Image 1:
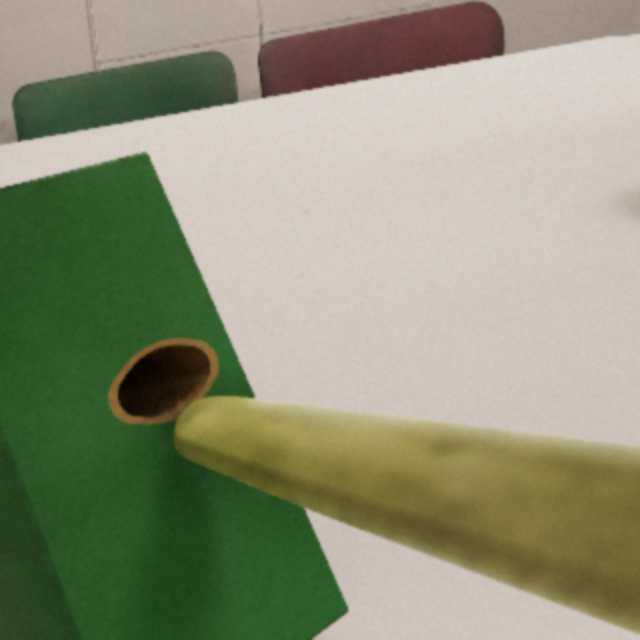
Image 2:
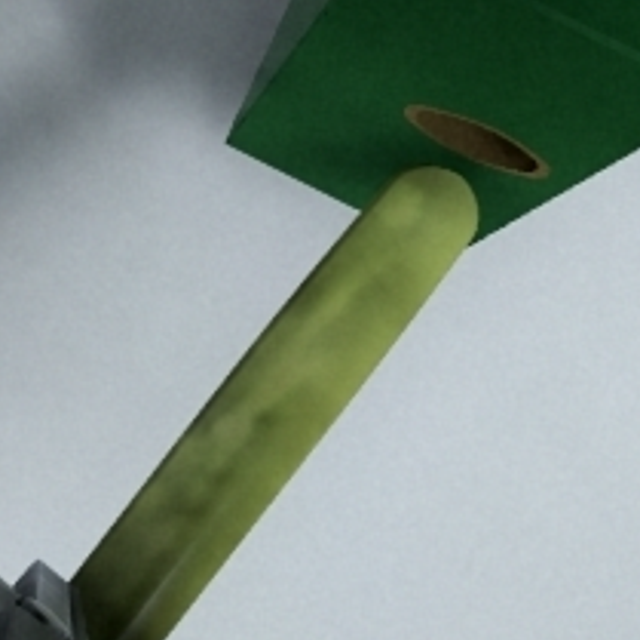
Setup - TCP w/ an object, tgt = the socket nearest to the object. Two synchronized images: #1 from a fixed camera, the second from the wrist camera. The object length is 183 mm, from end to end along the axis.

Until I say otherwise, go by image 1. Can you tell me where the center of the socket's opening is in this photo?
(165, 380)
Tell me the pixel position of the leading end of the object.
(204, 424)
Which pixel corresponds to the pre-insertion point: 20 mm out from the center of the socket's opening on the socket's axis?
(272, 357)
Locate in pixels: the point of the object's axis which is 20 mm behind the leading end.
(300, 447)
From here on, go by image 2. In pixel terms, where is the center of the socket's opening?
(476, 141)
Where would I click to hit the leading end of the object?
(452, 181)
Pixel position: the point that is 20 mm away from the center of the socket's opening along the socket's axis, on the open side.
(413, 287)
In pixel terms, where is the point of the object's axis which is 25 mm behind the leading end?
(331, 335)
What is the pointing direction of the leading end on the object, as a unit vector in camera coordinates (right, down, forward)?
[0.62, -0.78, 0.07]
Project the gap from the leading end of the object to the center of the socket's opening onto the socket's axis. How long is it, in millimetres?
2.9 mm
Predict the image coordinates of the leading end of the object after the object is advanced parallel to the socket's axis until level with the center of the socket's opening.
(461, 161)
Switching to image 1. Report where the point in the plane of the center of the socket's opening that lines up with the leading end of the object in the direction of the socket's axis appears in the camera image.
(191, 425)
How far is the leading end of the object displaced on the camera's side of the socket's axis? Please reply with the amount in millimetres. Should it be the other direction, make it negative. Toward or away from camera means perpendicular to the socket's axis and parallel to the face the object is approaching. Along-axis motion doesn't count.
-2.5
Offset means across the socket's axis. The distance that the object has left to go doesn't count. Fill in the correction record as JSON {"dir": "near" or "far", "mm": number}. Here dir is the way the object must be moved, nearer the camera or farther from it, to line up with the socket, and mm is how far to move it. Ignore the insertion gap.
{"dir": "near", "mm": 2.5}
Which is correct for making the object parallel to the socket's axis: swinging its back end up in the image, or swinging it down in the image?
Up
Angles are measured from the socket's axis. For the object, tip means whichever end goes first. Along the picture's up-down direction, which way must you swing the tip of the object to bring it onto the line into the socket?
Downward
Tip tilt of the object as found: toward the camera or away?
As found, the tip is tilted 11.6° away from the camera.
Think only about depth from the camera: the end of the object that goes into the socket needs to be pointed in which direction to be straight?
Toward the camera
